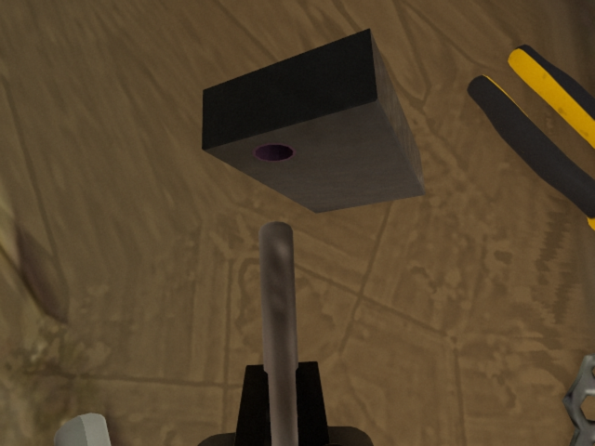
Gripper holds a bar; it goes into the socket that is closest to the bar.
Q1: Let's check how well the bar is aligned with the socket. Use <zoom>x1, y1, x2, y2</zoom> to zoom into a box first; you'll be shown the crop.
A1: <zoom>90, 80, 400, 390</zoom>
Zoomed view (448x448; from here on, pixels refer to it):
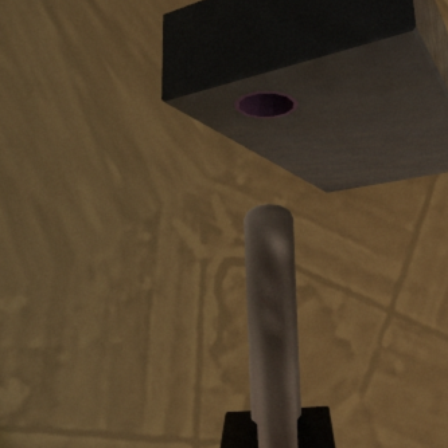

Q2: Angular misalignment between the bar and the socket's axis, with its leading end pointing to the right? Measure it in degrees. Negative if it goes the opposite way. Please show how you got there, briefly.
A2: Leading end at (267, 203)
50 mm back along its center line: (278, 411)
If it were straight, that would be at (274, 423)
The difference has a component of 4.0 px to the right
At about 4.36 px/mm, that's 4.0 / 4.36 = 0.9 mm
Its rear end leans asin(0.9 / 50) = 1° that way, so its leading end points to the left
Answer: -1

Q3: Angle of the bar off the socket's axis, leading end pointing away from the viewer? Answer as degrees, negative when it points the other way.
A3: -12

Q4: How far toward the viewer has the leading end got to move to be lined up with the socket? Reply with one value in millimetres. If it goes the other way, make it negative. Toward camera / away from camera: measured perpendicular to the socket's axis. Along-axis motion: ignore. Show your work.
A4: Leading end at (267, 203), socket at (266, 105)
Gap along the axis ≈ 27.0 mm
Pushed straight in, it lands at (264, 101)
Its miss has a component of 4.1 px toward the viewer
Scale that way ≈ 1.67 px/mm
Offset = 4.1 / 1.67 = 2.5 mm
Answer: -2.5
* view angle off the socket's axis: 65 degrees
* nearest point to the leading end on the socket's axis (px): (269, 206)
